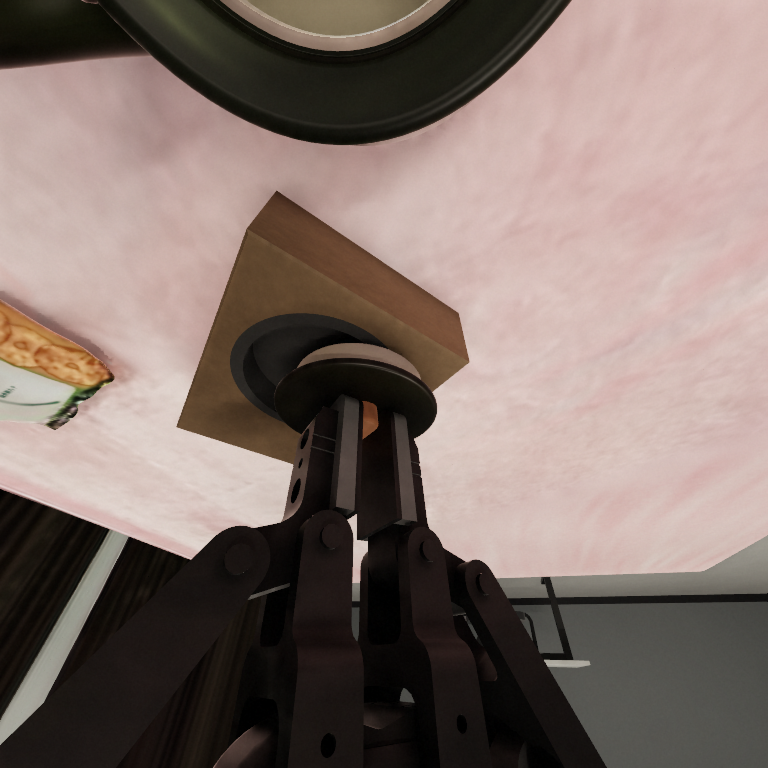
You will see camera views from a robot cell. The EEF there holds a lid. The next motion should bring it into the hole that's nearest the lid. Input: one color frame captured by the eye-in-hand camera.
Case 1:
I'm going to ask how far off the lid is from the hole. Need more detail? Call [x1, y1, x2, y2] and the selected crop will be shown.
[90, 100, 520, 530]
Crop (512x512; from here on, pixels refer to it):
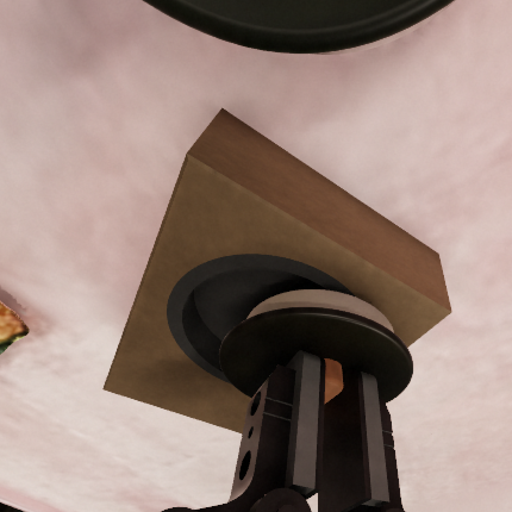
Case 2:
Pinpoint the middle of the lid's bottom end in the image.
(320, 339)
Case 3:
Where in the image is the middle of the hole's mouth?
(272, 338)
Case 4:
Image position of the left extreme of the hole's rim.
(182, 323)
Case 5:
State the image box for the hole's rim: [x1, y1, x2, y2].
[182, 268, 358, 388]
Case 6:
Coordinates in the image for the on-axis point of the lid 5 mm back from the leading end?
(319, 352)
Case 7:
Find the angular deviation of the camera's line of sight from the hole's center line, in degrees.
49 deg
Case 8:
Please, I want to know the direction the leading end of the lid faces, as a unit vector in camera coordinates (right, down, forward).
[0.03, -0.80, 0.59]
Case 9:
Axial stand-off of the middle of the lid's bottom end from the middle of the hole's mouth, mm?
4.0 mm
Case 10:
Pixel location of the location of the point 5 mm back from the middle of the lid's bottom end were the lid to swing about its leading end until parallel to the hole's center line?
(318, 351)
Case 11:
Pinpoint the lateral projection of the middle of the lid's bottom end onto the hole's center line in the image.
(270, 346)
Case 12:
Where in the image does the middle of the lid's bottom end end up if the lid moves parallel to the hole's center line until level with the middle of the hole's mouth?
(321, 330)
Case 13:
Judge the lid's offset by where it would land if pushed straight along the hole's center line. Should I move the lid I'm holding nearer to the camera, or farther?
I should move it farther.
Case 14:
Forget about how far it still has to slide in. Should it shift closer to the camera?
No
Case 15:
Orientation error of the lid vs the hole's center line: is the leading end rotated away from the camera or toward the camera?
toward
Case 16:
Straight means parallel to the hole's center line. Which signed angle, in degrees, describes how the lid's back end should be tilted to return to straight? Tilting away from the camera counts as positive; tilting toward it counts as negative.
-6°
